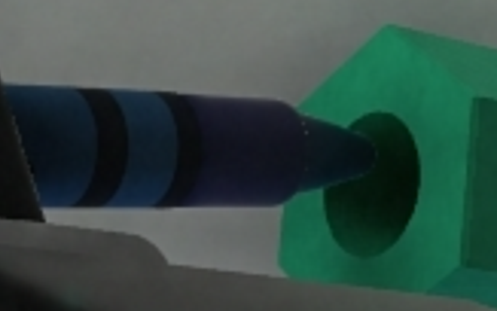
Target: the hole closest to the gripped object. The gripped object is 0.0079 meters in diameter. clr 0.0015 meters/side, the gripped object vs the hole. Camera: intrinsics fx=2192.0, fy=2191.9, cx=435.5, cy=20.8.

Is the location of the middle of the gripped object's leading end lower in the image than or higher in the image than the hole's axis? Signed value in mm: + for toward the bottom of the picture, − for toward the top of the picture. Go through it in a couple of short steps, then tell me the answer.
Leading end at (369, 155), hole at (370, 184)
Gap along the axis ≈ 0.7 mm
Pushed straight in, it lands at (376, 156)
Its miss has a component of 28.5 px toward the top of the picture
Scale that way ≈ 13.6 px/mm
Offset = 28.5 / 13.6 = 2.1 mm
=> -2.1
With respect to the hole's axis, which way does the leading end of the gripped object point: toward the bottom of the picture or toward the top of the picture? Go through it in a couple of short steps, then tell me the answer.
Leading end at (369, 155)
20 mm back along its center line: (148, 149)
If it were straight, that would be at (144, 114)
The difference has a component of 33.8 px toward the bottom of the picture
At about 14.87 px/mm, that's 33.8 / 14.87 = 2.3 mm
Its back end leans asin(2.3 / 20) = 7° that way, so its leading end points toward the top of the picture
=> Up
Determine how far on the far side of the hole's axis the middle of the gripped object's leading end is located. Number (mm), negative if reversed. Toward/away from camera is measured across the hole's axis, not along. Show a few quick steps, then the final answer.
Leading end at (369, 155), hole at (370, 184)
Gap along the axis ≈ 0.7 mm
Pushed straight in, it lands at (376, 156)
Its miss has a component of 1.0 px nearer to the camera
Scale that way ≈ 8.64 px/mm
Offset = 1.0 / 8.64 = 0.1 mm
=> -0.1
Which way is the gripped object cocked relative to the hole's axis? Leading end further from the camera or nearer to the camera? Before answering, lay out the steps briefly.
If it were straight, the gripped object would be seen about 51° from end-on
It's seen about 48° from end-on
Its back end leans 51 - 48 = 3° nearer to the camera, so its leading end points further from the camera
=> Further
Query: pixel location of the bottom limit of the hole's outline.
(357, 257)
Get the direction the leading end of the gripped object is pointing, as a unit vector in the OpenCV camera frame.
[0.73, 0.06, 0.69]
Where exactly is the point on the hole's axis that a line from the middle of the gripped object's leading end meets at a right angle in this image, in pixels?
(363, 183)
